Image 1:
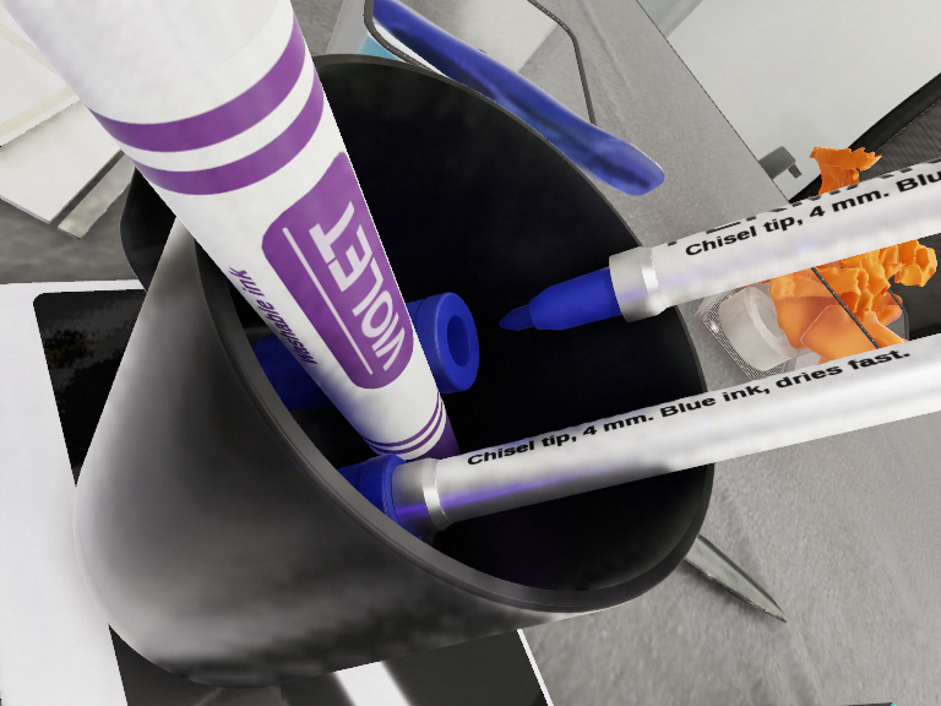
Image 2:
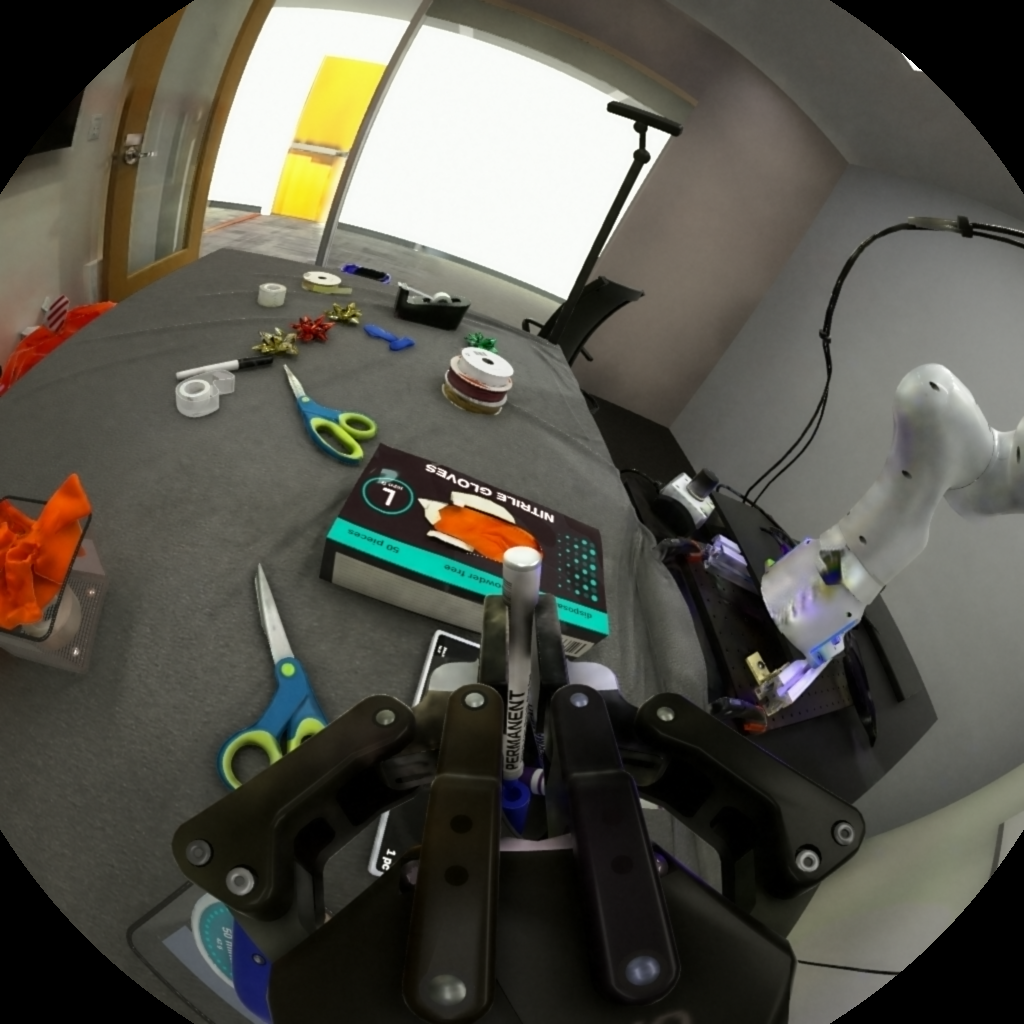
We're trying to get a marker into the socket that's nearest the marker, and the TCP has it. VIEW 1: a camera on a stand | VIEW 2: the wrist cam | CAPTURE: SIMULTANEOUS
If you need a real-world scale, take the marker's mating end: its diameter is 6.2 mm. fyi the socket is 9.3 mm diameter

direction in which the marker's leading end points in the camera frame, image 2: [-0.03, 0.89, 0.45]
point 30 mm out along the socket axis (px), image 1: [615, 314]
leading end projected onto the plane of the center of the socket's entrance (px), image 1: [462, 331]
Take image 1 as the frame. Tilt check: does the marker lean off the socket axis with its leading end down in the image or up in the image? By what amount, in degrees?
down, 6°
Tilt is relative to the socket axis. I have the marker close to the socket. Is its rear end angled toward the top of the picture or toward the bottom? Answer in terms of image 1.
Top
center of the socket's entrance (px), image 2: [511, 793]
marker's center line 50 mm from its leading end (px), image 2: [511, 739]
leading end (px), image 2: [508, 789]
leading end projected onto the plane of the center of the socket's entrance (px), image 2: [507, 796]
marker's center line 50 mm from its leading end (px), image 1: [787, 241]
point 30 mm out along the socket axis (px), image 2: [514, 763]
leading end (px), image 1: [500, 324]
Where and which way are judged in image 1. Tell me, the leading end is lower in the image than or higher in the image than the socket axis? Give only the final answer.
higher
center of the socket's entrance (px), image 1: [459, 341]
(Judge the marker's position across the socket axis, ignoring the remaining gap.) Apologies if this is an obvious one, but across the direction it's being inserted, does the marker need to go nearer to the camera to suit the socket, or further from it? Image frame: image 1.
nearer
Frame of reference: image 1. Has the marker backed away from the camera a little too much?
Yes
